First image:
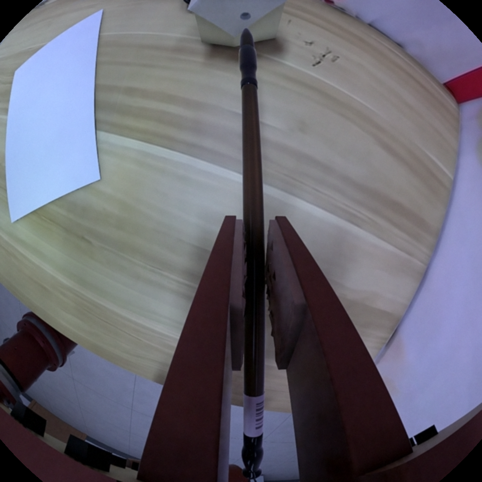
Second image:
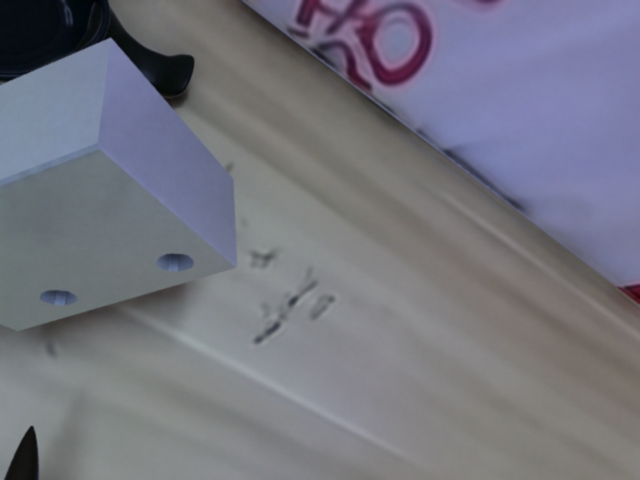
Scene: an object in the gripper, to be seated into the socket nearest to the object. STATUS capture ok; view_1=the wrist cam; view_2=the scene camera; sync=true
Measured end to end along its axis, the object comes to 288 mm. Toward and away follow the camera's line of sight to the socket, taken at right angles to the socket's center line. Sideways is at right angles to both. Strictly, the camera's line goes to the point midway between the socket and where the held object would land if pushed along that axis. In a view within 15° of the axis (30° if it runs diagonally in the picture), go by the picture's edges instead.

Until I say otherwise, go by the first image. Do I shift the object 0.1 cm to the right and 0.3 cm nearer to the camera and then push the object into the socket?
Not yet. That move goes the wrong way. Swing the object's tail end 2 degrees to the right, pivoting on its leading end. Move the object 0.1 cm to the right and 0.3 cm further from the camera. Then slide it straight in.
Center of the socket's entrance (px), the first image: (245, 16)
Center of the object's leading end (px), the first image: (246, 28)
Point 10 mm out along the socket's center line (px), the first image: (246, 20)
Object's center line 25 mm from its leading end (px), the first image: (246, 43)
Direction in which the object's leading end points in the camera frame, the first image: [-0.01, -0.99, 0.14]
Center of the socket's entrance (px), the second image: (58, 297)
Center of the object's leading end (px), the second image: (32, 426)
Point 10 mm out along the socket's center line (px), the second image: (53, 335)
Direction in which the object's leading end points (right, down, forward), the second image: [-0.09, -0.84, 0.54]
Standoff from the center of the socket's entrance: 3.1 cm
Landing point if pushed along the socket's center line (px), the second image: (52, 292)
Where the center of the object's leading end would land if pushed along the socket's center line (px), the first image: (243, 13)
